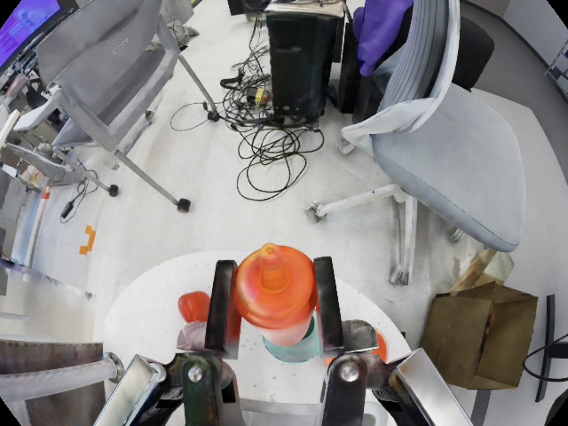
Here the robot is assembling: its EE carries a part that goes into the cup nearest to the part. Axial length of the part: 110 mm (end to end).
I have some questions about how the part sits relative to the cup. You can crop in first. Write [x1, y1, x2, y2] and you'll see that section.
[170, 190, 370, 390]
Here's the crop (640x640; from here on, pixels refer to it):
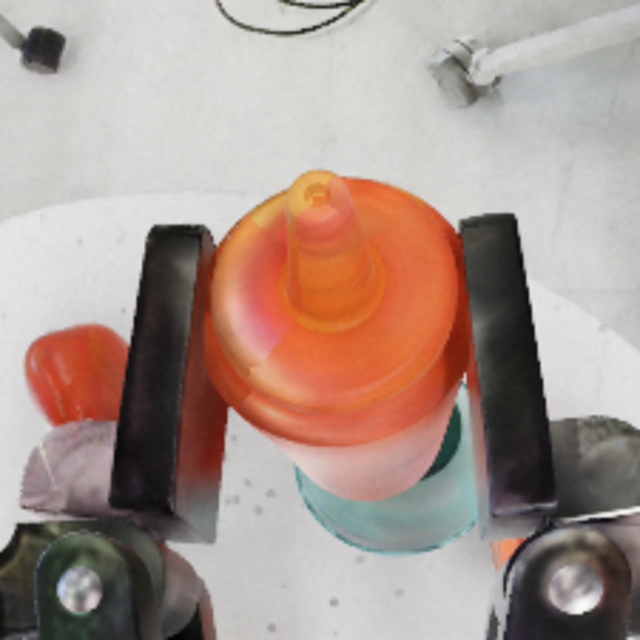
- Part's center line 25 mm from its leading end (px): [363, 414]
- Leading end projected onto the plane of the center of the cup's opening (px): [367, 424]
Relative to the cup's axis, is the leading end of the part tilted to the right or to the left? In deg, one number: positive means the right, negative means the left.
-3
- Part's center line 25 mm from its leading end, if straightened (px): [357, 440]
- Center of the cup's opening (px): [399, 461]
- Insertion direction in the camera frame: [0.07, 0.36, 0.93]
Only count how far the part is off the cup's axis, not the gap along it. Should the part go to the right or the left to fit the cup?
It should go to the right.
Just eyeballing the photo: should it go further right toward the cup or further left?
It should go further right.
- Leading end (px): [366, 427]
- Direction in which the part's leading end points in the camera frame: [0.02, 0.55, 0.84]
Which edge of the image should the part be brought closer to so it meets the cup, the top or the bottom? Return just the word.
bottom
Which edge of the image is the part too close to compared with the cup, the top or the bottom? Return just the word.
top
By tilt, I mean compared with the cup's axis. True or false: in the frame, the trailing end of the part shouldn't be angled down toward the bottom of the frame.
False
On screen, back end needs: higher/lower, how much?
Lower, 12°
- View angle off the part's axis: 6 degrees
